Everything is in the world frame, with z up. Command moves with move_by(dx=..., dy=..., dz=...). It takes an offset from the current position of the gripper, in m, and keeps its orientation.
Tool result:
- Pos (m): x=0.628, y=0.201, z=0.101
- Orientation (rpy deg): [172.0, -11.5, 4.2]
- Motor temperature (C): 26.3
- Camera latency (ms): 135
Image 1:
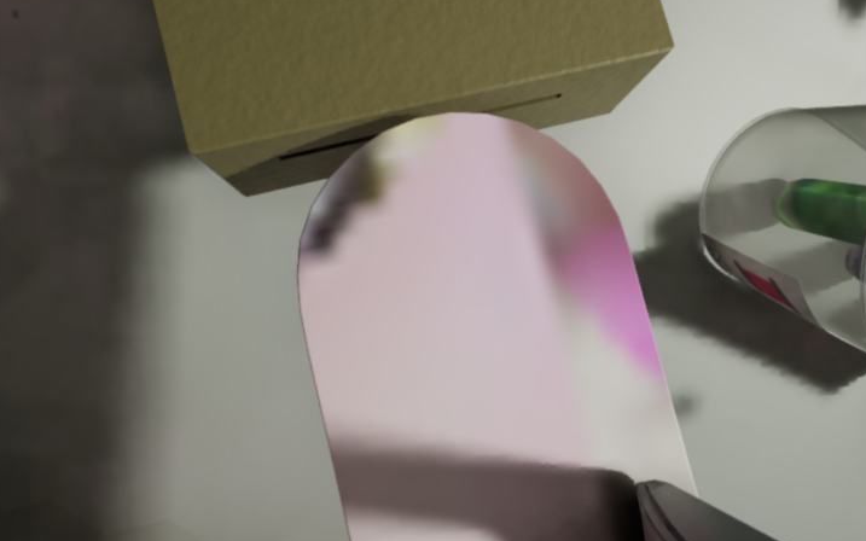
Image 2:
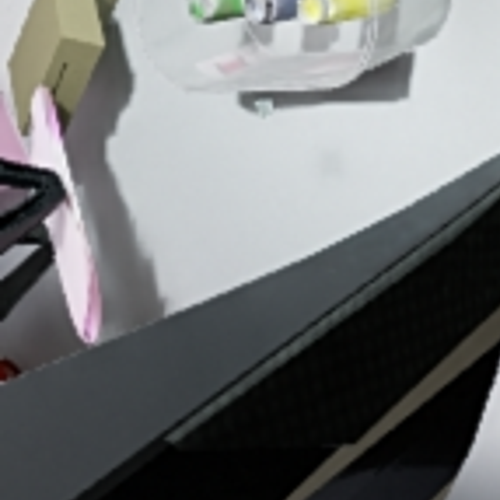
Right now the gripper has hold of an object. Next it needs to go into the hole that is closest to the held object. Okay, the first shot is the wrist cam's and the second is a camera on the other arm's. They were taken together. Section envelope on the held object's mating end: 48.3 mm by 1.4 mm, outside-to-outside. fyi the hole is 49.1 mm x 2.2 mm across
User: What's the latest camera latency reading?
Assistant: 135 ms
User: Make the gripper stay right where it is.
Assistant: move_by(dx=0.000, dy=0.000, dz=0.000)
